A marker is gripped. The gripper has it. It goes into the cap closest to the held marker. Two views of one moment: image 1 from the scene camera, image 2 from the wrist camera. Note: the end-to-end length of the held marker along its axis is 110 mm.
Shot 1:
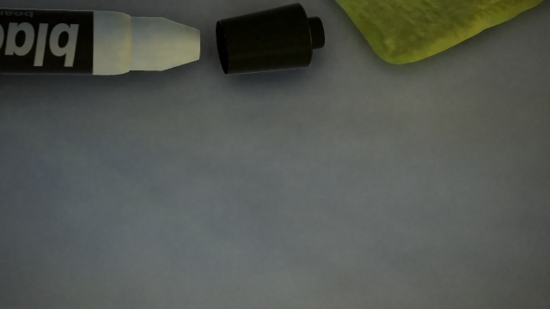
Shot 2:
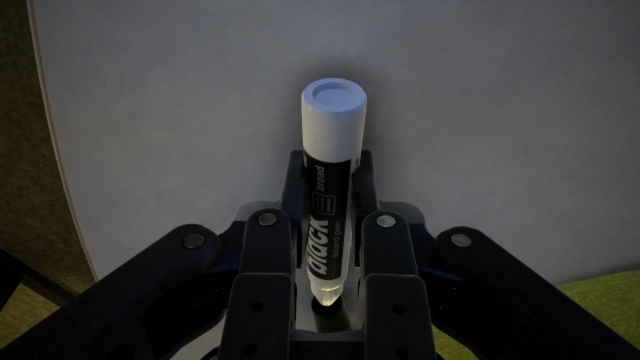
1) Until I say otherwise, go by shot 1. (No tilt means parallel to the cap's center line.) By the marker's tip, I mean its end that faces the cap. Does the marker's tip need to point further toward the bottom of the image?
No
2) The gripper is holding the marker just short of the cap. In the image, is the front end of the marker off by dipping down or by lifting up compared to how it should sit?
down
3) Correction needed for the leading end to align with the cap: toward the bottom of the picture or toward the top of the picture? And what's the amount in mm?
Down, 1.8 mm
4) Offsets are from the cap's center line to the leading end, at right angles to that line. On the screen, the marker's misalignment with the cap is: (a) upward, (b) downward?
(a) upward
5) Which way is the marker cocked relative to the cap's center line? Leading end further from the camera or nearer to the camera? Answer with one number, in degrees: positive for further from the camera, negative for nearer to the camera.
-5
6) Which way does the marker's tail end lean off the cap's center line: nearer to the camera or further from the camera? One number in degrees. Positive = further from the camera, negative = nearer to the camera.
+5
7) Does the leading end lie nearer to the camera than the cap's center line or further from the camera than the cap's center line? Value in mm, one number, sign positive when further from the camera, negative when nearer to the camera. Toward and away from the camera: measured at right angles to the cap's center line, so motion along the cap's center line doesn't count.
-0.6
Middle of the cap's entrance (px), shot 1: (223, 47)
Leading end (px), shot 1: (199, 44)
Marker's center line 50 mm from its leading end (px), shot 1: (11, 41)
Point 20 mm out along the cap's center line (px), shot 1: (151, 59)
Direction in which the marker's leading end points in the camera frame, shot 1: [0.99, 0.01, 0.14]
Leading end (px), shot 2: (326, 297)
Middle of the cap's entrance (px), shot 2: (326, 302)
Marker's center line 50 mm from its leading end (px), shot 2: (329, 229)
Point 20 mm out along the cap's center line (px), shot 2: (319, 278)
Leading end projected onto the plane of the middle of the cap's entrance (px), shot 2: (328, 305)
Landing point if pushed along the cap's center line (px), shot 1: (222, 41)
